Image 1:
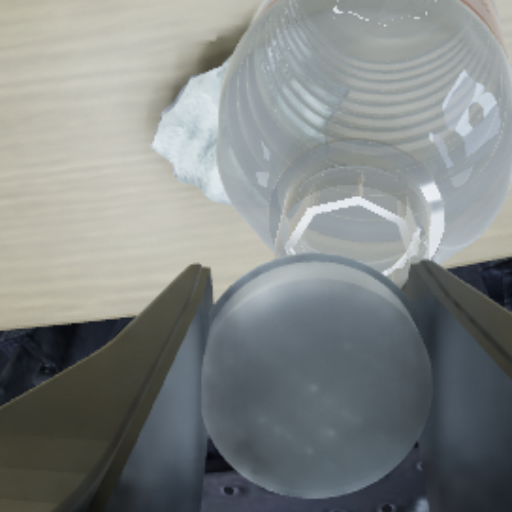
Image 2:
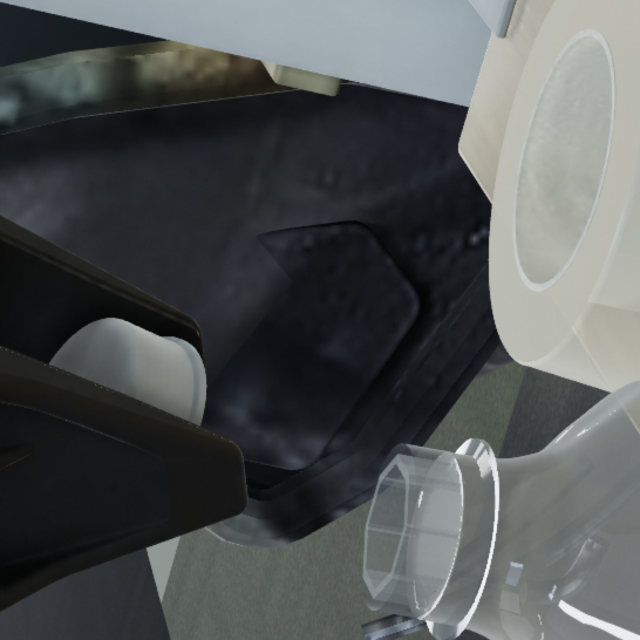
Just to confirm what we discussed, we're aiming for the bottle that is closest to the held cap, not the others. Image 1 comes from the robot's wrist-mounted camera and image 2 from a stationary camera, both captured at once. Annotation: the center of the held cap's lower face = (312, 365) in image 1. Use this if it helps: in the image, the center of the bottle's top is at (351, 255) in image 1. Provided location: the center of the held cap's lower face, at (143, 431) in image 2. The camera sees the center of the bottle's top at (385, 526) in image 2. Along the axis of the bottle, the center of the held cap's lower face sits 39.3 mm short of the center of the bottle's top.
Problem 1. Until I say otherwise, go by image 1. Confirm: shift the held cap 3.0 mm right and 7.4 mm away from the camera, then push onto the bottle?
Not yet. Tilt the held cap's rear end 6 deg left and 23 deg away from the camera, pivoting on its leading end. Then make that move, and guide it straight on.
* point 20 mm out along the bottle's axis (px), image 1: (341, 326)
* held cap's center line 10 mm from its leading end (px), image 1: (316, 389)
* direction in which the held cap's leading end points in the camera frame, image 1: [0.03, 0.07, 1.00]
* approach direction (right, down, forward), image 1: [0.18, -0.30, 0.94]
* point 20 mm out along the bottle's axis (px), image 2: (256, 503)
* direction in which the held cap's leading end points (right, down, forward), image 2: [0.70, 0.41, 0.59]
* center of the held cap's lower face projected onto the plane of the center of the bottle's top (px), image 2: (399, 478)
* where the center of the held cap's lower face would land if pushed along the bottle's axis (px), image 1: (339, 213)
